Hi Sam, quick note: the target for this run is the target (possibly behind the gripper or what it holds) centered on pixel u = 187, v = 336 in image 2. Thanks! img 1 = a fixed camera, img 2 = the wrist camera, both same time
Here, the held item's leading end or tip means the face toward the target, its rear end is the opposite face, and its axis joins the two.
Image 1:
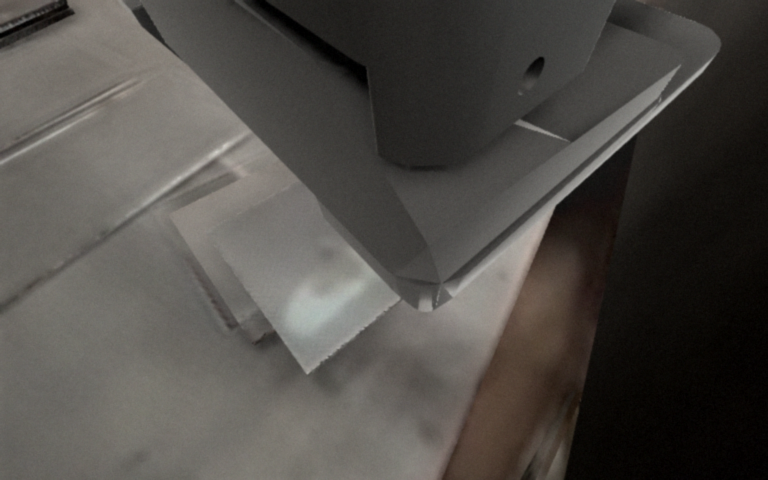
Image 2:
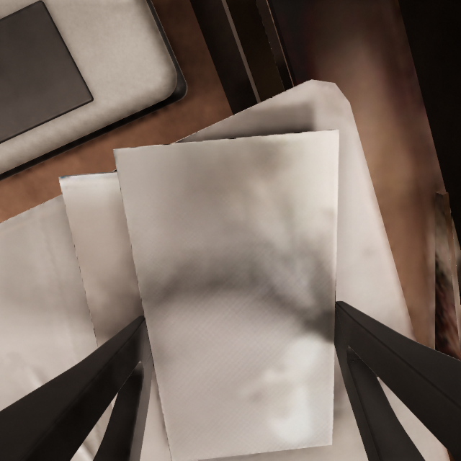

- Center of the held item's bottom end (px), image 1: (389, 208)
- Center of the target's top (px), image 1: (344, 192)
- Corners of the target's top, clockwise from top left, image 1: (166, 213), (401, 99), (496, 173), (251, 345)
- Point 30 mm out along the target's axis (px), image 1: (342, 131)
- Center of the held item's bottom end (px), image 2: (241, 318)
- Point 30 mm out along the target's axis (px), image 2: (181, 407)
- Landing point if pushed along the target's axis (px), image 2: (240, 312)
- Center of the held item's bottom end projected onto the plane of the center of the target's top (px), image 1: (389, 213)

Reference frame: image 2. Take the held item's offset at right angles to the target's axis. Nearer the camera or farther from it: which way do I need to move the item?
Farther from it.

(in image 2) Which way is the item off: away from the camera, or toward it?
toward

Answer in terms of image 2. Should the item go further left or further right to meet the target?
left

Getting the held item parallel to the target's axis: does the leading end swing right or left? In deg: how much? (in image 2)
Left, 1°

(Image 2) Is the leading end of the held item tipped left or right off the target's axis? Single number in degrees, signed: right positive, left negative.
1

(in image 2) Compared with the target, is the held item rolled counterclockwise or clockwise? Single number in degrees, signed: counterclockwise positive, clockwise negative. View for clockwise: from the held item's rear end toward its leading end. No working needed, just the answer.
1

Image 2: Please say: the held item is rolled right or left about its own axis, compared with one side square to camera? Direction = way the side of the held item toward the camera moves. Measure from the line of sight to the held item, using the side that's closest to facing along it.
Right
